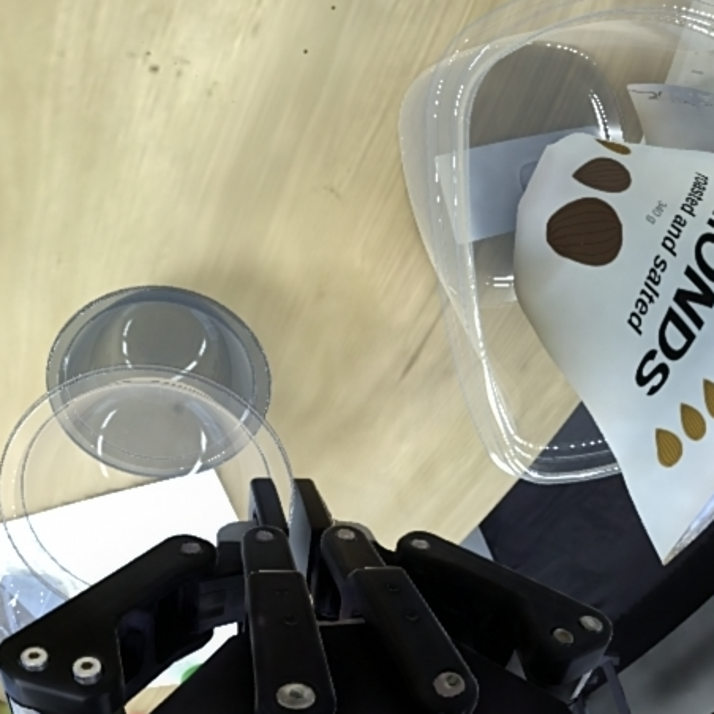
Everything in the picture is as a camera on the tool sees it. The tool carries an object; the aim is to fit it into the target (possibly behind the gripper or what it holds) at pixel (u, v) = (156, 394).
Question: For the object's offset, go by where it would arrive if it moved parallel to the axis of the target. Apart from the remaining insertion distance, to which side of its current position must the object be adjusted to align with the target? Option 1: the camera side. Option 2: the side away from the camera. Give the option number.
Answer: 1
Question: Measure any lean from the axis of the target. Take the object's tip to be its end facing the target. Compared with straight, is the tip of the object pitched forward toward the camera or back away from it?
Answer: The tip is pitched back away from the camera.
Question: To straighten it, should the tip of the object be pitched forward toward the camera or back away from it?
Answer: The tip should be pitched forward toward the camera.
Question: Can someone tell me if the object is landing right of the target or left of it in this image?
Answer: It's landing right of it.
